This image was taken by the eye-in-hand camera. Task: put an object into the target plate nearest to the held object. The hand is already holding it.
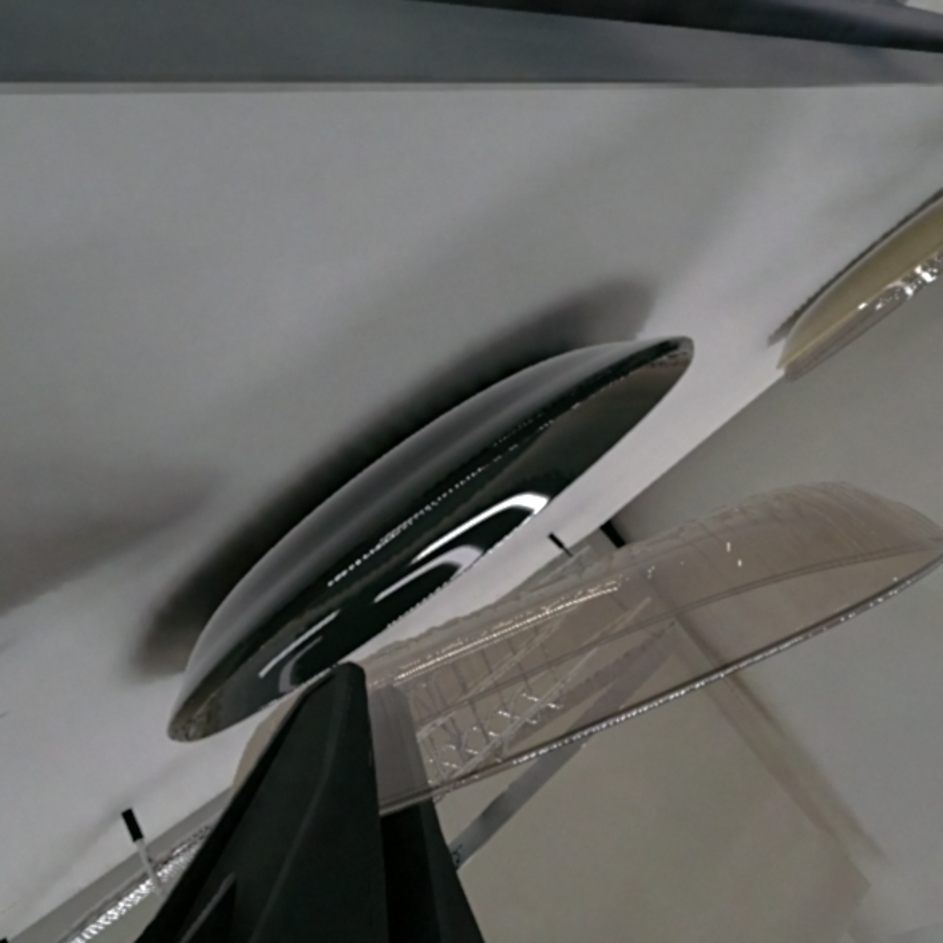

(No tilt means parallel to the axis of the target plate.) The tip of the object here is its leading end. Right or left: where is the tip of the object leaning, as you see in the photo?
right
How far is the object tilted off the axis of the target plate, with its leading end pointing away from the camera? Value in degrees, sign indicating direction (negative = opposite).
-0.9
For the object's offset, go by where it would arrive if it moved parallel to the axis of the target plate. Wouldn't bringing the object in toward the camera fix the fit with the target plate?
No
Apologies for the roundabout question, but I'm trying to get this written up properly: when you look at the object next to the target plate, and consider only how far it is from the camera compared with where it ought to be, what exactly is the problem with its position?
It's too close to the camera
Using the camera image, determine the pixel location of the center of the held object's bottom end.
[533, 587]
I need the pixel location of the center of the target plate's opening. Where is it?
[449, 548]
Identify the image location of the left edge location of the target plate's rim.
[209, 731]
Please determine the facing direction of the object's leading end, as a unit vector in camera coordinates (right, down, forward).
[-0.38, -0.91, 0.14]
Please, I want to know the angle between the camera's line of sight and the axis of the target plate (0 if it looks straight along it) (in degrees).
83.5 deg
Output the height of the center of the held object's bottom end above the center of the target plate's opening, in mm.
21.1 mm
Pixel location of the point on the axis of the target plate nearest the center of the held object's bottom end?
[500, 617]
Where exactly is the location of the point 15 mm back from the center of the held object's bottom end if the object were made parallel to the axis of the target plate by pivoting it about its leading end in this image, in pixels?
[576, 643]
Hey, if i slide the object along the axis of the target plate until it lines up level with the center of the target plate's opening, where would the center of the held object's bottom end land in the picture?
[474, 509]
